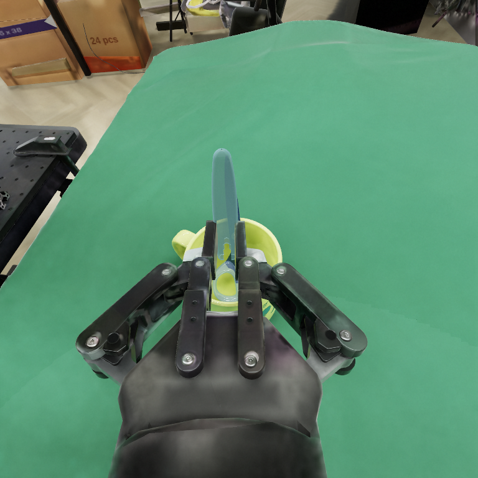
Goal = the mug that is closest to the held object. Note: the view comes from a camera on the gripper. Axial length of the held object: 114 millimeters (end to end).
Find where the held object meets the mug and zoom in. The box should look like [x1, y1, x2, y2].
[140, 200, 300, 360]
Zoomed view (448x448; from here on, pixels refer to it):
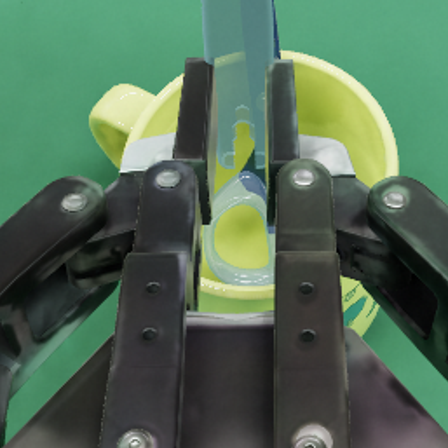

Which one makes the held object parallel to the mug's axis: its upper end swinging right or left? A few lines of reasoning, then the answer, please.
Bottom at (245,160)
50 mm back along its center line: (240,64)
If it were straight, that would be at (220,65)
The difference has a component of 19.6 px right
At about 4.01 px/mm, that's 19.6 / 4.01 = 4.9 mm
Its upper end leans asin(4.9 / 50) = 6° that way, so its bottom points left
Answer: left

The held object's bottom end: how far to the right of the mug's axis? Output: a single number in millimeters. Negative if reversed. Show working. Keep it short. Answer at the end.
Bottom at (245,160), mug at (256,160)
Gap along the axis ≈ 1.7 mm
Pushed straight in, it lands at (245,162)
Its miss has a component of 11.1 px left
Scale that way ≈ 3.27 px/mm
Offset = 11.1 / 3.27 = 3.4 mm
Answer: -3.4

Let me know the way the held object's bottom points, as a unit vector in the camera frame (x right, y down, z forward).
[-0.01, 0.53, 0.85]

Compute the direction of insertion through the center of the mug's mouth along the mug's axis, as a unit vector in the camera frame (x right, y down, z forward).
[0.09, 0.53, 0.84]

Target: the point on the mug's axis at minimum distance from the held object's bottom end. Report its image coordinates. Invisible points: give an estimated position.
(256,158)
